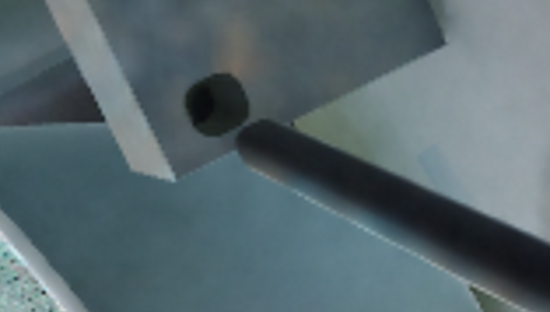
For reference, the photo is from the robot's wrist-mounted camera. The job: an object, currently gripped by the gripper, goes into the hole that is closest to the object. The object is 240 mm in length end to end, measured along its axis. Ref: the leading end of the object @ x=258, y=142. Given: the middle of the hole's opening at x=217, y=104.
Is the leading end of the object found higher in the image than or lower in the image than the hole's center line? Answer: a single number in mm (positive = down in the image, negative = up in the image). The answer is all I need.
+5.4

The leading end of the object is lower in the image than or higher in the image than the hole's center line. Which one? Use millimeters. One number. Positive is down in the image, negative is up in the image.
+5.4

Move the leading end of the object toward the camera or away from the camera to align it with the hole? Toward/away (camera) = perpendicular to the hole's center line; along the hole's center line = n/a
Away

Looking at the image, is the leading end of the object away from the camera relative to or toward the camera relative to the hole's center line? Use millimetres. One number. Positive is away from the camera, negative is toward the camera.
-1.9

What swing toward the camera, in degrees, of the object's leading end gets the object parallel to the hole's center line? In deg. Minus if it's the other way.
-1

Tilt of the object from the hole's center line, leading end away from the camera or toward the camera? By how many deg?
1° toward

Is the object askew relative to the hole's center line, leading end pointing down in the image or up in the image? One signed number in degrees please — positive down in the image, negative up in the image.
-6
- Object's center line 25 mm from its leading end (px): x=317, y=169
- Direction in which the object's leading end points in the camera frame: [-0.56, -0.24, 0.79]
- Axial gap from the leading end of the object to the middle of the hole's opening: 27.9 mm
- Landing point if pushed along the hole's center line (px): x=203, y=133
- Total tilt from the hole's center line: 6°
